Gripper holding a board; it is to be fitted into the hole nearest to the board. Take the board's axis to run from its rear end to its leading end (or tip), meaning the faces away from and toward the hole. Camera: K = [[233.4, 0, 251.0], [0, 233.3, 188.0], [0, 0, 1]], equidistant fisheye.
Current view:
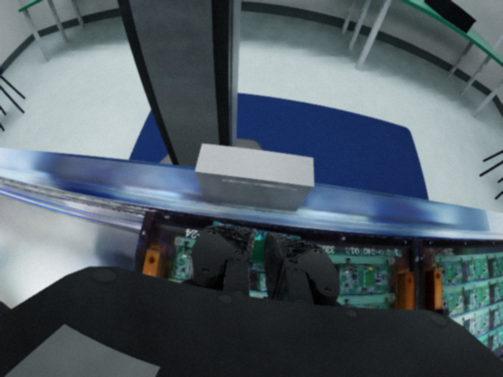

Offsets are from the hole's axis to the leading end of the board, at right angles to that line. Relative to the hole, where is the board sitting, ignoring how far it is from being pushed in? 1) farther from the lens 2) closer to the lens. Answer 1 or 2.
2

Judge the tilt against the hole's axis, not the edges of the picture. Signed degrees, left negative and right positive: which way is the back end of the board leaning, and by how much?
-4°

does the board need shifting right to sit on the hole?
no

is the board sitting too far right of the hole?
yes
